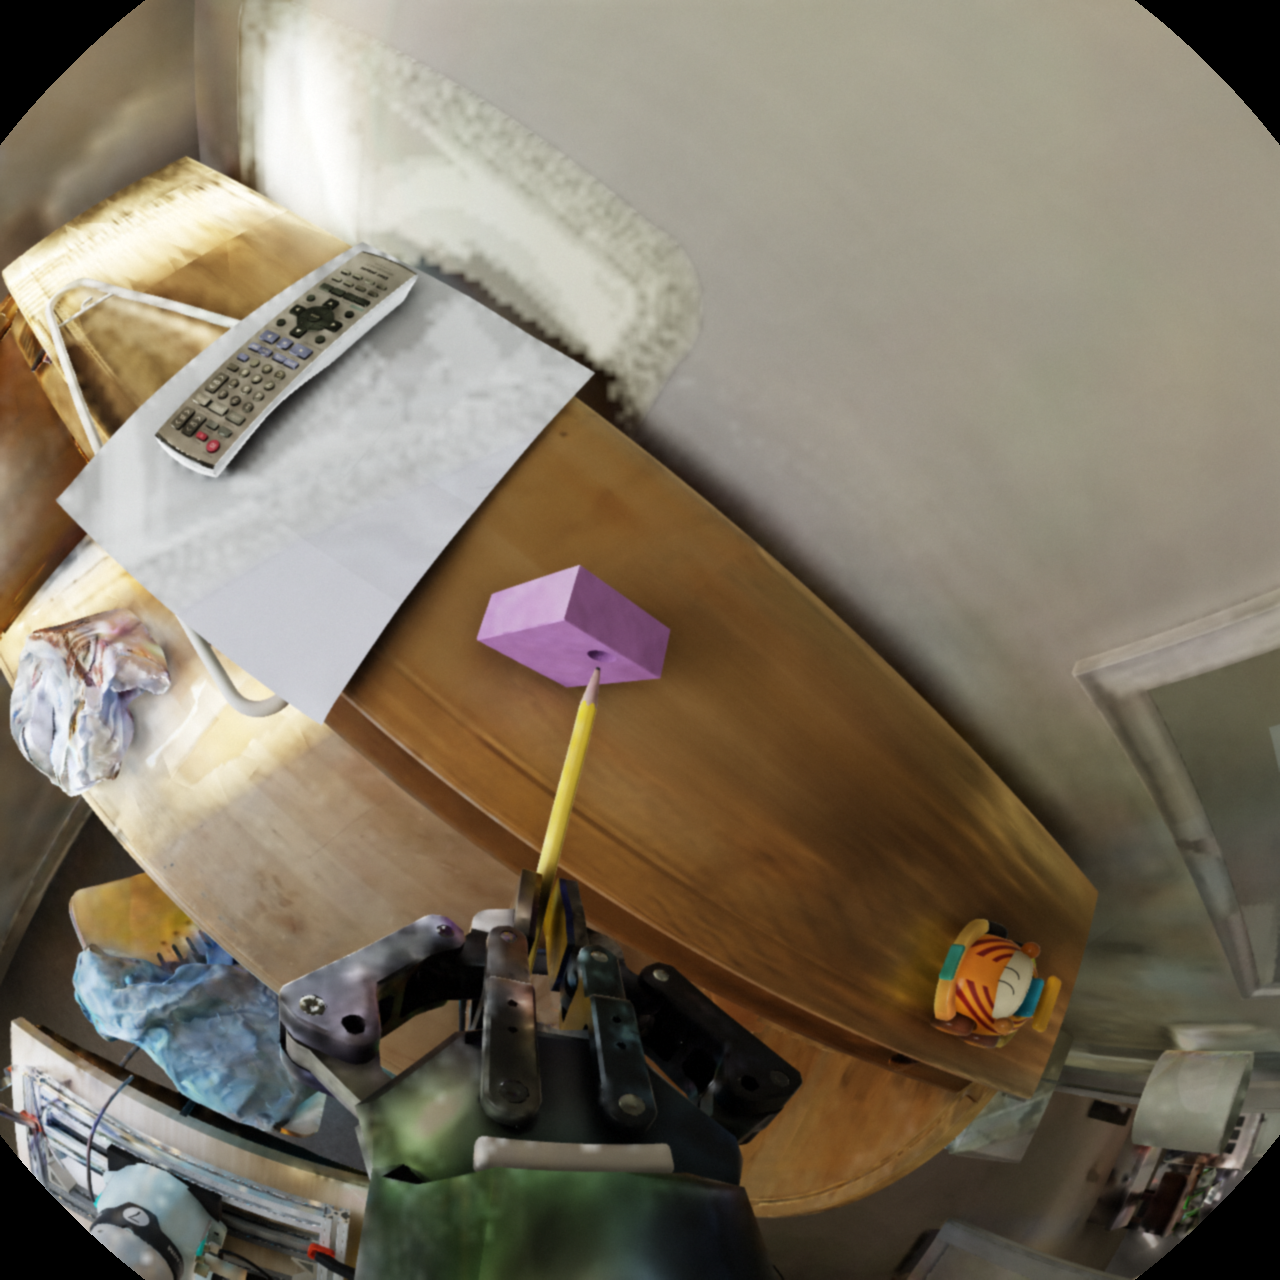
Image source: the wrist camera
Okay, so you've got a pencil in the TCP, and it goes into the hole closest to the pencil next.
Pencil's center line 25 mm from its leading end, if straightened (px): [583, 726]

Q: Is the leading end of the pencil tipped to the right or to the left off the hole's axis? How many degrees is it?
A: 1° right

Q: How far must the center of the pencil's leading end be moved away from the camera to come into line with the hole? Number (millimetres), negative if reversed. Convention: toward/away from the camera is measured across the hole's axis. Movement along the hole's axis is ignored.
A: 2.4

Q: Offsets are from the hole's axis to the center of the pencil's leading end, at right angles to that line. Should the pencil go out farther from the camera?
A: Yes
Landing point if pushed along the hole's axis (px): [601, 654]
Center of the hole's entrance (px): [601, 656]
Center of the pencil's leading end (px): [598, 667]
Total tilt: 1°
